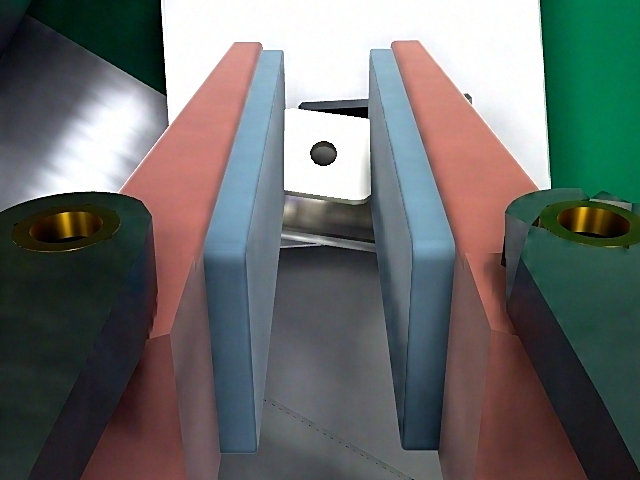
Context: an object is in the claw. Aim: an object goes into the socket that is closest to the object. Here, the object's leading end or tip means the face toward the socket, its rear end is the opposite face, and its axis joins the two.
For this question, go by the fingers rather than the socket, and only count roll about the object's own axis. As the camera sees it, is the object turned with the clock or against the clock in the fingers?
with
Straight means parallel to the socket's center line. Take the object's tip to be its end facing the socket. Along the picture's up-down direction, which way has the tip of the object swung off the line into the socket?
Downward
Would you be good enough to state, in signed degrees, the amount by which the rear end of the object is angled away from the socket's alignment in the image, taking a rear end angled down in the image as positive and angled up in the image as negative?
-16°
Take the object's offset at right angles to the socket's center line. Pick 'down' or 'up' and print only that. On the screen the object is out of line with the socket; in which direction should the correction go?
up
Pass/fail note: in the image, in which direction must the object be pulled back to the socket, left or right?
Right
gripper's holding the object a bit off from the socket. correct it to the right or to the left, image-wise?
to the right
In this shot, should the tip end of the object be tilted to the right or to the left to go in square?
It should be tilted to the left.
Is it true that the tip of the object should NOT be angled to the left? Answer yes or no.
no
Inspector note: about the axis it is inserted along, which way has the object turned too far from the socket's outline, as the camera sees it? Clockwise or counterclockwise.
clockwise
